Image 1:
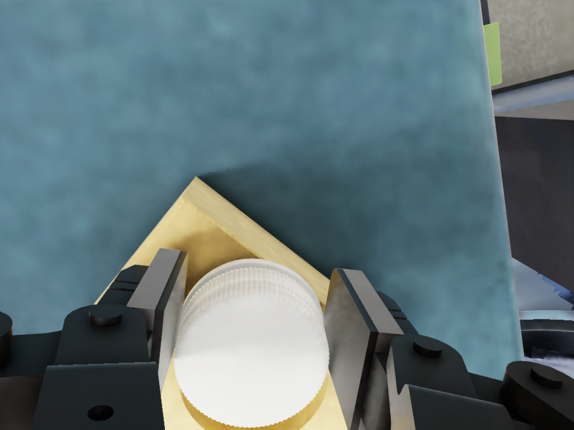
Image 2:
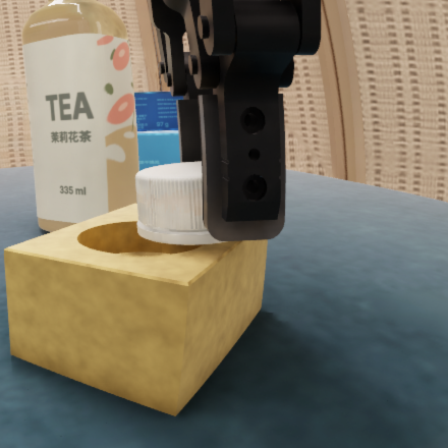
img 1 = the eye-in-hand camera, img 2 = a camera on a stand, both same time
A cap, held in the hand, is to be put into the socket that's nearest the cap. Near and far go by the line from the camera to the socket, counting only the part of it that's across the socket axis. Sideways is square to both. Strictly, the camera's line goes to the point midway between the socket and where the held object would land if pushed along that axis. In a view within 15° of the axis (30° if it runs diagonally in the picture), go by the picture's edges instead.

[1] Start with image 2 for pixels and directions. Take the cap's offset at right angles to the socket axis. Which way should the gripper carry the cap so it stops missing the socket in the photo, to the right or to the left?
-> It should carry it to the left.

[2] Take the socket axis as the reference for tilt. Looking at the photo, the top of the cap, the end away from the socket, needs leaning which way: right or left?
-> right

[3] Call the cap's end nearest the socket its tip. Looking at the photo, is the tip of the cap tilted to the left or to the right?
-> To the right.

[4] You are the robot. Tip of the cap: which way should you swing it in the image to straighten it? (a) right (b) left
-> b
